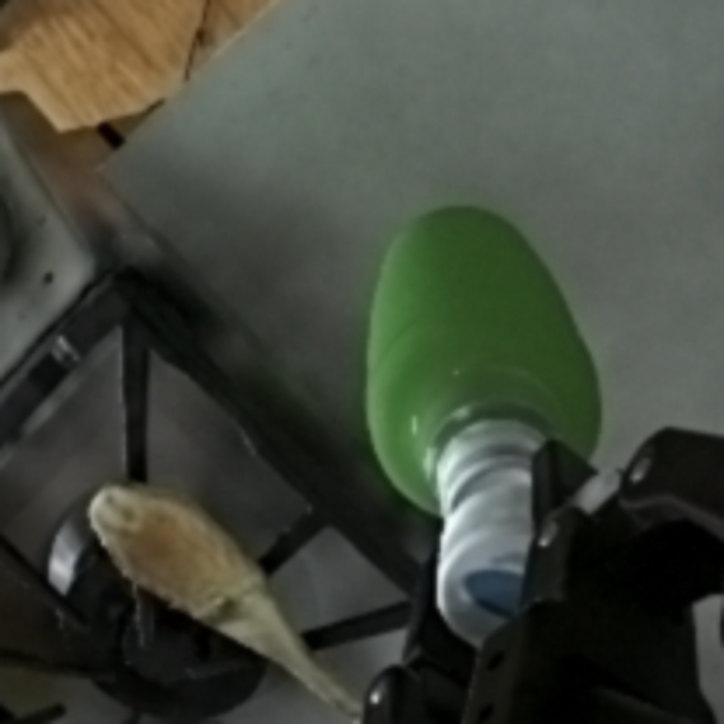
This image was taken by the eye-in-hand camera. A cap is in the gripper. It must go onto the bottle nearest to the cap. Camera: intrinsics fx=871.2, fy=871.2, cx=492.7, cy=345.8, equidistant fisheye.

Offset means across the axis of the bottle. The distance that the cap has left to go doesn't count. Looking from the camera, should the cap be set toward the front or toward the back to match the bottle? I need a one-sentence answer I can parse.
It should be set toward the back.
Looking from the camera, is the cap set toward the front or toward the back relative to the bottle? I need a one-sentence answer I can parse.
It is set toward the front.
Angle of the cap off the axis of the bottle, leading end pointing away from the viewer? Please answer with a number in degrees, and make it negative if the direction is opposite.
+2
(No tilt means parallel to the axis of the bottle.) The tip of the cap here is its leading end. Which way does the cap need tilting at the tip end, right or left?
Left
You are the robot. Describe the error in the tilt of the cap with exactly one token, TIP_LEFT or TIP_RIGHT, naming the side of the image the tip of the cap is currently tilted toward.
TIP_RIGHT
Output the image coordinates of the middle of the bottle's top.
[505, 515]
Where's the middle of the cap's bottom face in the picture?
[516, 549]
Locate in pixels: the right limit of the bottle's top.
[563, 502]
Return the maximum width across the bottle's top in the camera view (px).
118 px
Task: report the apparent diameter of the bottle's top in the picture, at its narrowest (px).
100 px
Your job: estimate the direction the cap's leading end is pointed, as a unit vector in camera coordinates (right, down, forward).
[0.02, -0.32, 0.95]
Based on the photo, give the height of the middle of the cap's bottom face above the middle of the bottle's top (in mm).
17.9 mm
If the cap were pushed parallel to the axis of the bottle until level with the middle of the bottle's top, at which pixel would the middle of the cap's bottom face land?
[506, 505]
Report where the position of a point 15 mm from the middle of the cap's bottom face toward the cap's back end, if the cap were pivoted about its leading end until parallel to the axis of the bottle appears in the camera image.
[525, 591]
